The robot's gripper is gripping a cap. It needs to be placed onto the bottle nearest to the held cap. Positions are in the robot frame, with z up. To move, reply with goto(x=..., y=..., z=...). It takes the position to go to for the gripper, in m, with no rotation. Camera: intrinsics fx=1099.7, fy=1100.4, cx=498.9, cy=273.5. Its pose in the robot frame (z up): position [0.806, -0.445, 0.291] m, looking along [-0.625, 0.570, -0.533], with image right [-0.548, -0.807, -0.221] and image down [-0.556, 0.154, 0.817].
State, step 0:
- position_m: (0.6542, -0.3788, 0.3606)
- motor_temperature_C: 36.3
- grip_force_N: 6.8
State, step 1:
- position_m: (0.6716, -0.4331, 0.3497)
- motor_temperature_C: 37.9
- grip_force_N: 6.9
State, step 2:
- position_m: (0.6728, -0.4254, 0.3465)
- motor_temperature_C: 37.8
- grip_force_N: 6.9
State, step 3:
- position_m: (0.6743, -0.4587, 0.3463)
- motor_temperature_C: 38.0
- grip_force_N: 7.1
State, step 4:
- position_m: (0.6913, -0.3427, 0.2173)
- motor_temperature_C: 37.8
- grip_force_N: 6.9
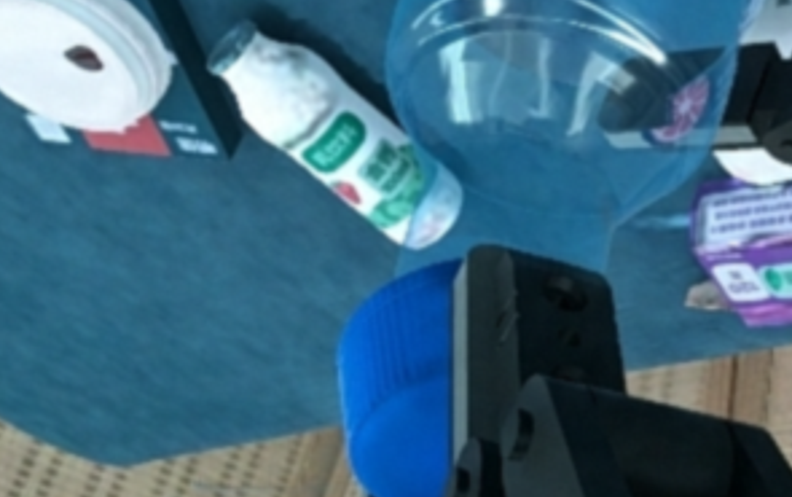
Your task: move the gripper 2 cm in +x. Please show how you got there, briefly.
Now at (0.6913, -0.3427, 0.2173)
Move by (0.0200, 0.0000, 0.0000)
x: 0.6913 + 0.0200 = 0.7113
y: -0.3427 + 0.0000 = -0.3427
z: 0.2173 + 0.0000 = 0.2173
Answer: goto(x=0.7113, y=-0.3427, z=0.2173)
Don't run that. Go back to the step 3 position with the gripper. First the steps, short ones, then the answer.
Now at (0.6913, -0.3427, 0.2173)
Move by (-0.0170, -0.1160, 0.1290)
x: 0.6913 - 0.0170 = 0.6743
y: -0.3427 - 0.1160 = -0.4587
z: 0.2173 + 0.1290 = 0.3463
Answer: goto(x=0.6743, y=-0.4587, z=0.3463)
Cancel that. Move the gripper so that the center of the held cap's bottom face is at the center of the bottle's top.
goto(x=0.6900, y=-0.3447, z=0.2073)
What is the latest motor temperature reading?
37.8 C
